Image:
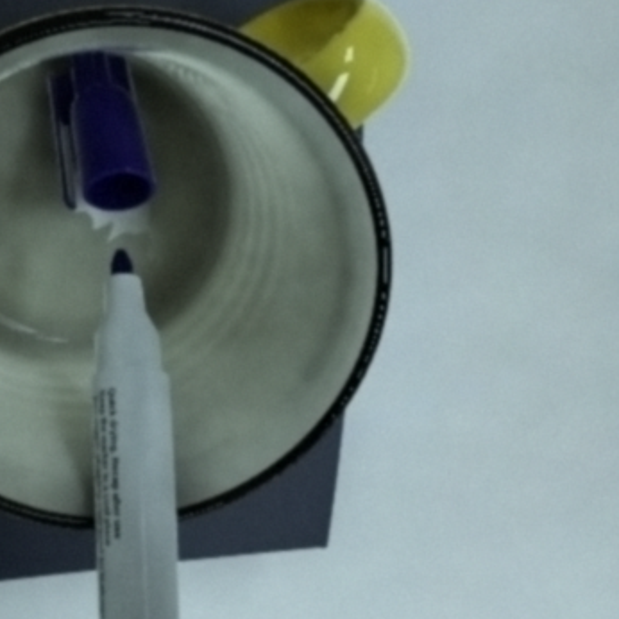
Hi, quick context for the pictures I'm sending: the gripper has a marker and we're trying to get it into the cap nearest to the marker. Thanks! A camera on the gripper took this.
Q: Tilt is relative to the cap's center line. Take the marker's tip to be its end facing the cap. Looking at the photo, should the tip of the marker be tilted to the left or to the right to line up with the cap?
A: To the left.
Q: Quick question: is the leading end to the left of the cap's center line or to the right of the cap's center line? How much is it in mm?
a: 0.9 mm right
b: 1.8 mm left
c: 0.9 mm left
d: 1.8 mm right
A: b
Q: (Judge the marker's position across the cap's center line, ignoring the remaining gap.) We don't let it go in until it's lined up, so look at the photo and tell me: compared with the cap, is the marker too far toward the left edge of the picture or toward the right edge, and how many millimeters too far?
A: Toward the left edge, 1.8 mm
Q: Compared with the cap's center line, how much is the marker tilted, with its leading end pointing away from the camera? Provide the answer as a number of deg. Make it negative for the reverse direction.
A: -4
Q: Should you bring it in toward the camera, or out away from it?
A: Out away from it
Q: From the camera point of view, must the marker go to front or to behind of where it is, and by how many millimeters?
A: To behind, 3.5 mm
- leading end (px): (120, 249)
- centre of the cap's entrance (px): (119, 191)
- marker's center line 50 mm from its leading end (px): (134, 488)
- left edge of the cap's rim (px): (88, 195)
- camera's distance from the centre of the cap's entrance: 19.8 cm
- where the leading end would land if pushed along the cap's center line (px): (109, 183)
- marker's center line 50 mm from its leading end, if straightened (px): (153, 482)
